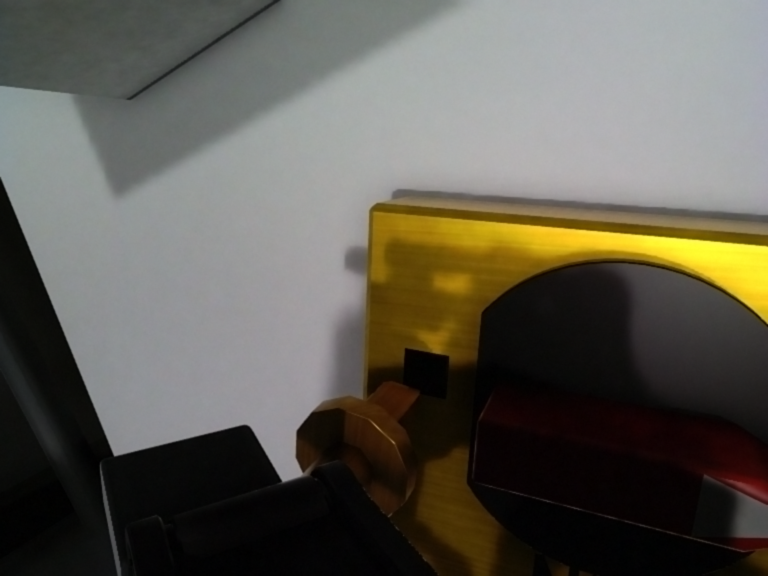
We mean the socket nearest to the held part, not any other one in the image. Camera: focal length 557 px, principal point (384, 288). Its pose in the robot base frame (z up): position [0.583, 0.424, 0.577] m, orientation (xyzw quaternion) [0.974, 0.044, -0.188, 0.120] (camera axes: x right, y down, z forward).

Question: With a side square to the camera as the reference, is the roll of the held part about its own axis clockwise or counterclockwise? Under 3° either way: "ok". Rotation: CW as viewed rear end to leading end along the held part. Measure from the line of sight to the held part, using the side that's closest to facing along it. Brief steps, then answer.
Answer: Across its leading end, its midline runs from (388, 392) to (420, 403)
Square to the camera, that would run from (390, 386) to (417, 409)
So it's rolled about 27° counterclockwise
=> Counterclockwise

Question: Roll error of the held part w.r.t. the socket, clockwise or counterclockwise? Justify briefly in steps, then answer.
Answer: Across its leading end, its midline runs from (388, 392) to (420, 403)
Matched to the socket, that would run from (388, 394) to (420, 402)
So it's rolled about 6° clockwise
=> Clockwise

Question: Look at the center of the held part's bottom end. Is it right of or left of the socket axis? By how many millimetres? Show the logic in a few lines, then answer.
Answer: Leading end at (404, 398), socket at (425, 373)
Gap along the axis ≈ 15.4 mm
Pushed straight in, it lands at (424, 374)
Its miss has a component of 0.7 px left
Scale that way ≈ 3.77 px/mm
Offset = 0.7 / 3.77 = 0.2 mm
=> Left, 0.2 mm

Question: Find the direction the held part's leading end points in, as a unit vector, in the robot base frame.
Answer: [0.05, 0.10, -0.99]

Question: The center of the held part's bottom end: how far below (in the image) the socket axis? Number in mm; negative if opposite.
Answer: 0.3

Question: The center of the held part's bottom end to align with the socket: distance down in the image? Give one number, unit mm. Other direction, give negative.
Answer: -0.3

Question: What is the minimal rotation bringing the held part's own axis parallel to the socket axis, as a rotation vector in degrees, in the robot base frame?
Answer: [-6, 3, 0]

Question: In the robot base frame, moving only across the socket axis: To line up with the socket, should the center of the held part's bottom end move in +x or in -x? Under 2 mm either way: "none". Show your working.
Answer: Move right ≈ 0.2 mm, along [1.00, 0.04, 0.00]
Move down in the image ≈ -0.3 mm, along [0.04, -1.00, 0.00]
x: 0.2 × 1.0 + -0.3 × 0.04 = 0.2 mm
=> none

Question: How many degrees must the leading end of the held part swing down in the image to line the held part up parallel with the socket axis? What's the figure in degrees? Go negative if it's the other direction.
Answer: 6

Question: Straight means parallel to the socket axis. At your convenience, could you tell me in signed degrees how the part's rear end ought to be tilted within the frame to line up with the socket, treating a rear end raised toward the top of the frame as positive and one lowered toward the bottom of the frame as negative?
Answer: +6°
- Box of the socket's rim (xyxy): [404, 350, 447, 396]
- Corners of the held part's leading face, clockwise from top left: (390, 378), (422, 388), (418, 418), (386, 407)
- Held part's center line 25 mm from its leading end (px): (353, 460)
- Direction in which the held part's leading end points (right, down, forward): [0.42, -0.31, 0.85]
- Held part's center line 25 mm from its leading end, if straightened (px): (359, 450)
